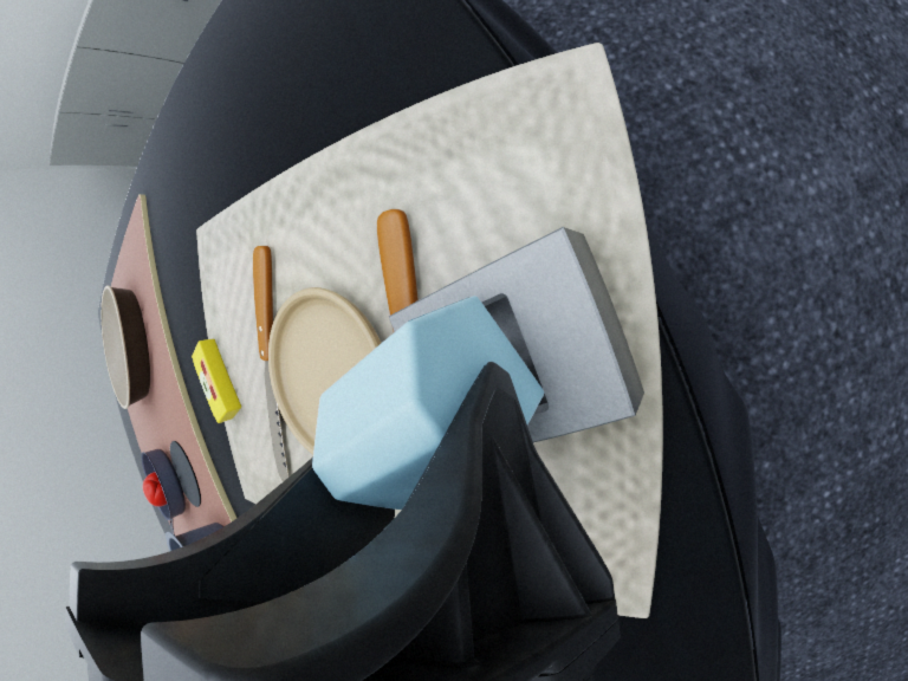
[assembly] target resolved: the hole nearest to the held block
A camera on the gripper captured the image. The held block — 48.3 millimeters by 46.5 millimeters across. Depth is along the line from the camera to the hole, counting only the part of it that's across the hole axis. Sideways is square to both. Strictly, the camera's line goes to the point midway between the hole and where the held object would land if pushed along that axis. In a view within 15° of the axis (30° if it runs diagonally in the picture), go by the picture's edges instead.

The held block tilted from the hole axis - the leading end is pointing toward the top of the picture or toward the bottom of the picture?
Up
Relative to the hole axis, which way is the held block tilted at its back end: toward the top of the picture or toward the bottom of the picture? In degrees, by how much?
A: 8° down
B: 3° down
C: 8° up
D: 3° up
A
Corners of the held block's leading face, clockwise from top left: (398,354), (476,293), (546,392), (461,442)
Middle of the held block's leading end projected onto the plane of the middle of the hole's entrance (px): (478,368)
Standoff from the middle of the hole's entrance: 8.3 mm
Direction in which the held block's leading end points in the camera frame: [0.38, -0.23, 0.89]
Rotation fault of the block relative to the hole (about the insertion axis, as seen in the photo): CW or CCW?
CCW
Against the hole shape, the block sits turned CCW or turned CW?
CCW
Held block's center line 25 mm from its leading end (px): (444,393)
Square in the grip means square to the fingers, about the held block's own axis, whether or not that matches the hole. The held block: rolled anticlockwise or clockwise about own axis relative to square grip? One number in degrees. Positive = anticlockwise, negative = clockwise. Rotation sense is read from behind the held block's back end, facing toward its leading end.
13
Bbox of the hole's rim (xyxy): [416, 291, 550, 435]
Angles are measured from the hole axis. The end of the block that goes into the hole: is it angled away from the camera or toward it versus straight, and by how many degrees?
Away from the camera, 6°
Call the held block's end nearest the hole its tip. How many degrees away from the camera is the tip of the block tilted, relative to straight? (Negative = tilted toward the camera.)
6°
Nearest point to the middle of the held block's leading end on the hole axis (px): (469,373)
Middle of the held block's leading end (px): (468,372)
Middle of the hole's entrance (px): (478,368)
